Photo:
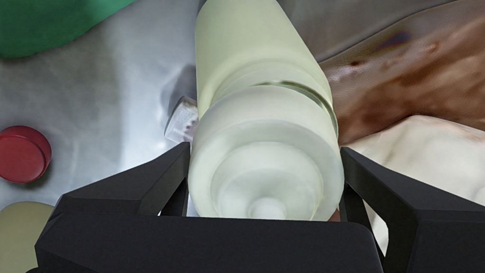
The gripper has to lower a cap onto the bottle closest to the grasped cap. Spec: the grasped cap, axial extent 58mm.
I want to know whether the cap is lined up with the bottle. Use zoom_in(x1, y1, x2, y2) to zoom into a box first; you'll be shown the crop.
zoom_in(130, 0, 380, 250)
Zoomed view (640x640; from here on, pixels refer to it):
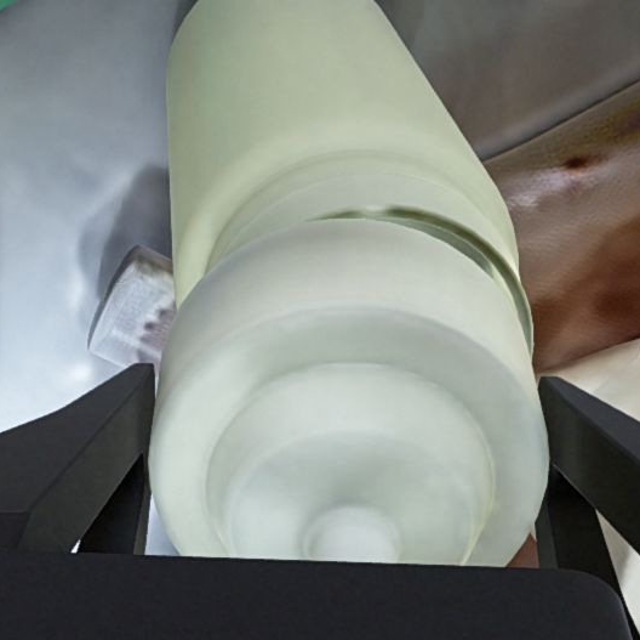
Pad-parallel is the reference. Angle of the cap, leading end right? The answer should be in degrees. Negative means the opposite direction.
0
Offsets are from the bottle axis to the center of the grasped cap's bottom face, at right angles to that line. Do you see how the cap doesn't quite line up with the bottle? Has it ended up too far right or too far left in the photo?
It's ended up too far left.
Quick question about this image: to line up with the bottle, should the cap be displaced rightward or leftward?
It should be displaced rightward.
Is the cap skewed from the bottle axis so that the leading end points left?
no
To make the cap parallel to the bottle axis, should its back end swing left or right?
right
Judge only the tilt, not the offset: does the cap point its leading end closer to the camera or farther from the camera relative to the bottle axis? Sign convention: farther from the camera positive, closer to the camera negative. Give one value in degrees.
-1
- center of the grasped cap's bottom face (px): (344, 385)
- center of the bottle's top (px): (372, 360)
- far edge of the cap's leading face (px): (387, 527)
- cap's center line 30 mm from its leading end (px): (349, 510)
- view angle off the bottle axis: 29°
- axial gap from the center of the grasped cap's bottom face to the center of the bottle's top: 5.2 mm
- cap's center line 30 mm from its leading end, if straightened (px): (374, 499)
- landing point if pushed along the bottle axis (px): (339, 369)
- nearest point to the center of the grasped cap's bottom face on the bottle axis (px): (377, 376)
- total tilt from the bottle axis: 7°
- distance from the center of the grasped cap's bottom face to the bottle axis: 5.0 mm
